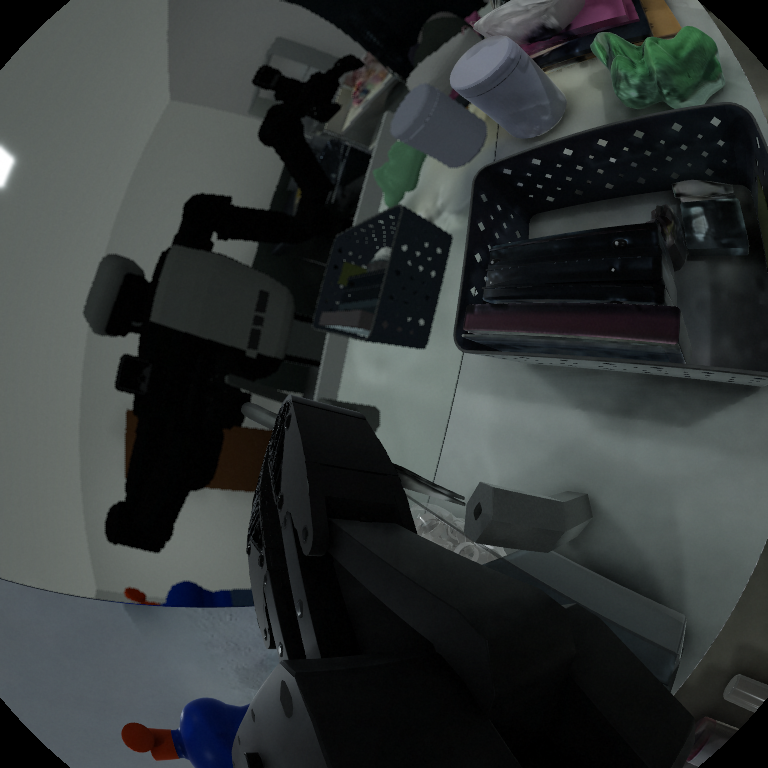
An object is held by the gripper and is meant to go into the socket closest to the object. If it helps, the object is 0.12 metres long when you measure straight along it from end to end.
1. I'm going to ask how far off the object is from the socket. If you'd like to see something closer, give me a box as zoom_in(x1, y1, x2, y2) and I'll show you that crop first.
zoom_in(430, 470, 530, 570)
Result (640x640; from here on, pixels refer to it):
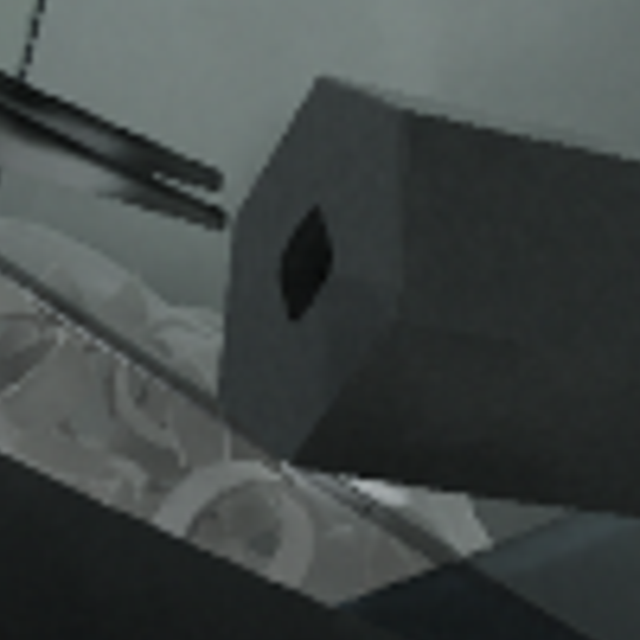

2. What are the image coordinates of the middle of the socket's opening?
(305, 264)

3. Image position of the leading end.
(222, 201)

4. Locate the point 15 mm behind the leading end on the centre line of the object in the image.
(56, 140)

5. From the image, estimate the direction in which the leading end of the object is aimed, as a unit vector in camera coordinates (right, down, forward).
[0.91, 0.40, 0.05]

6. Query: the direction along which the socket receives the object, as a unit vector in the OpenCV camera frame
[0.95, 0.29, 0.08]

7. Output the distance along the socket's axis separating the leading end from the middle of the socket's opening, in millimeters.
9.7 mm

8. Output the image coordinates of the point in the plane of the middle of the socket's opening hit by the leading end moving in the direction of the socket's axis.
(328, 224)

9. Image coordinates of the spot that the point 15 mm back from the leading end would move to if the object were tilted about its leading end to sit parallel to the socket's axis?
(49, 162)

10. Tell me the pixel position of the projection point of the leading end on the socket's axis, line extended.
(199, 242)

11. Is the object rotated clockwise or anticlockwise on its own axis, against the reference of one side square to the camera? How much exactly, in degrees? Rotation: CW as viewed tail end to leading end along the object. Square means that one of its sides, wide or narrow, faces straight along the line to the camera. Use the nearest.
Unclear from this view: somewhere between 47° clockwise and 10° clockwise. I'd look again from closer, or from another side.

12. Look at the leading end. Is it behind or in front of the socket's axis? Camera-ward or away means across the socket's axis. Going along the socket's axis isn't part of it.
in front

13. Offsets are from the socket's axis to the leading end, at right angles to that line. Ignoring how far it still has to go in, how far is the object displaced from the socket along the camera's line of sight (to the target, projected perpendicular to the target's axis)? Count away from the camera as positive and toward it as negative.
-2.6 mm

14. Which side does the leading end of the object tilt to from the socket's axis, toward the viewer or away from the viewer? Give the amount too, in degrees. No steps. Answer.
0°

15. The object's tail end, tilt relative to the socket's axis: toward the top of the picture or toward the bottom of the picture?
up
